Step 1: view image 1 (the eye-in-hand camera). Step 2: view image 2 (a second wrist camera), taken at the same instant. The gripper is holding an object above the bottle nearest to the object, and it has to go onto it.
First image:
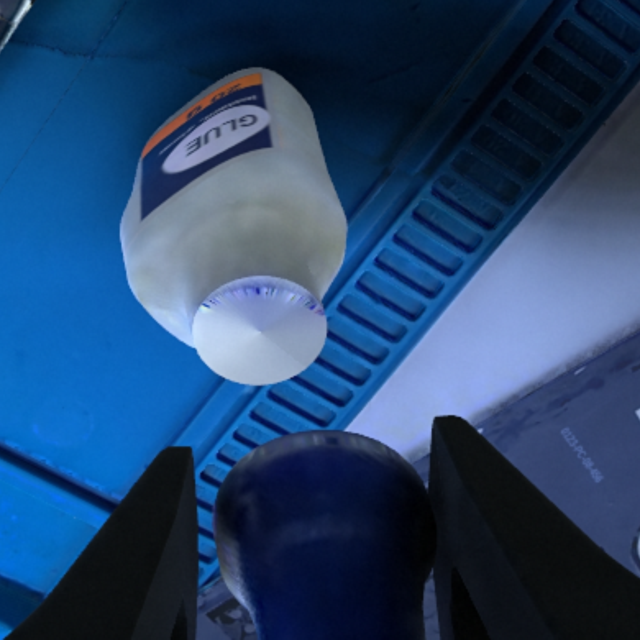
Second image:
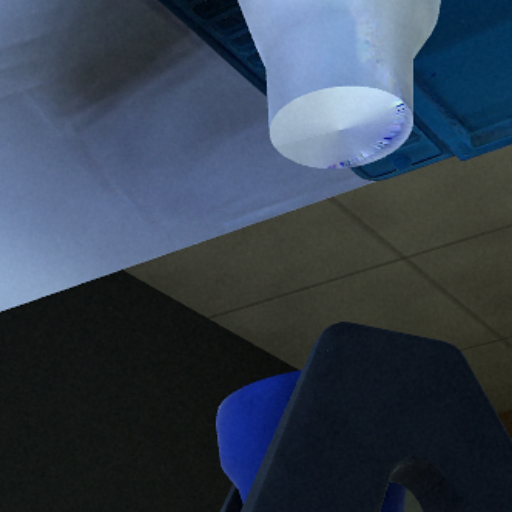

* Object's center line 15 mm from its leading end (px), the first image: (337, 616)
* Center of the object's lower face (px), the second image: (317, 403)
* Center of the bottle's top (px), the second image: (340, 129)
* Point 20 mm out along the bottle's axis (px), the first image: (267, 423)
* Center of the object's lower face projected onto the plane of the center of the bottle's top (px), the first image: (296, 347)

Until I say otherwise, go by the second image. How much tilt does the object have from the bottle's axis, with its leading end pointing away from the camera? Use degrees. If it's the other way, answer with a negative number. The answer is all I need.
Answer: -1
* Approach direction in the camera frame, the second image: [-0.04, -0.89, 0.45]
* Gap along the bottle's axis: 33 mm
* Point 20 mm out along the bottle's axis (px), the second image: (350, 281)
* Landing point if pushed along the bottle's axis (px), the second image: (305, 147)

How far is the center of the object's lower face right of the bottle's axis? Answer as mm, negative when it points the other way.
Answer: -4

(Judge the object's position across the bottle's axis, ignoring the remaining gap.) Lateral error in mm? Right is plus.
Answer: -4 mm

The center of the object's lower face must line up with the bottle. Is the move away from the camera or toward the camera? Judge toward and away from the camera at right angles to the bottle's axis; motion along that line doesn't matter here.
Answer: Toward

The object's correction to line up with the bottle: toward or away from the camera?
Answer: Toward
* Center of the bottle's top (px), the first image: (259, 333)

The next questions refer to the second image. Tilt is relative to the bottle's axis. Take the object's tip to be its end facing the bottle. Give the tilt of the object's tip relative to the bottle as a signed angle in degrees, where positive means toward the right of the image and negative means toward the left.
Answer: -3°

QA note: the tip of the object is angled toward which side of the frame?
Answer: Left
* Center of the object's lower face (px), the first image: (320, 513)
